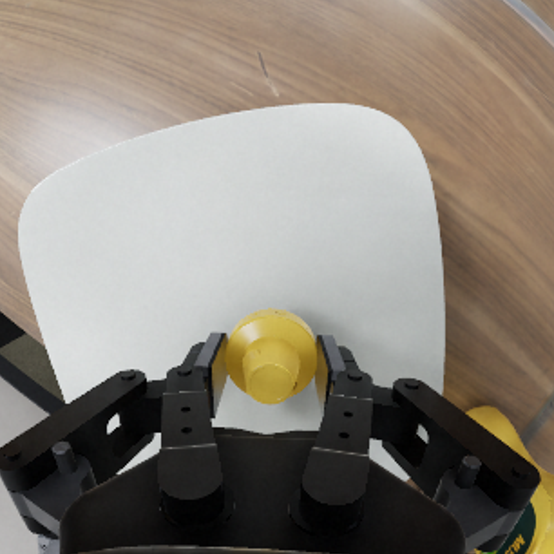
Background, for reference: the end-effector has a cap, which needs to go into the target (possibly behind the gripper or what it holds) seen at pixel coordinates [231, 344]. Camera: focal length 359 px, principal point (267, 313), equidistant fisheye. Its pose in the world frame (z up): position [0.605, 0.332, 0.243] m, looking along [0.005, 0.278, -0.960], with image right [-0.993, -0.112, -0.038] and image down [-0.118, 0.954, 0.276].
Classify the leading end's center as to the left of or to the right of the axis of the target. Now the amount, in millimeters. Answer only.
19.1 mm right

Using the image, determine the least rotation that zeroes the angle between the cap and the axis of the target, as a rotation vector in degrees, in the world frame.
[2, 0, 0]

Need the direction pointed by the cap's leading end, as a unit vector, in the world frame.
[0.00, -0.03, -1.00]

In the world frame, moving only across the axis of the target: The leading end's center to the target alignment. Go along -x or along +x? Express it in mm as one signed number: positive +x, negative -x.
+19.4

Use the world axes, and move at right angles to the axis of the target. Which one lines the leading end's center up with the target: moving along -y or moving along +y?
+y
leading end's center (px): (271, 350)
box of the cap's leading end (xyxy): [227, 308, 316, 389]
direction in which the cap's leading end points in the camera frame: [0.04, -0.30, 0.95]
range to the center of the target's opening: 17.2 cm
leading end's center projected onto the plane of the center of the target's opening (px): (272, 346)
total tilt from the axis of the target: 2°
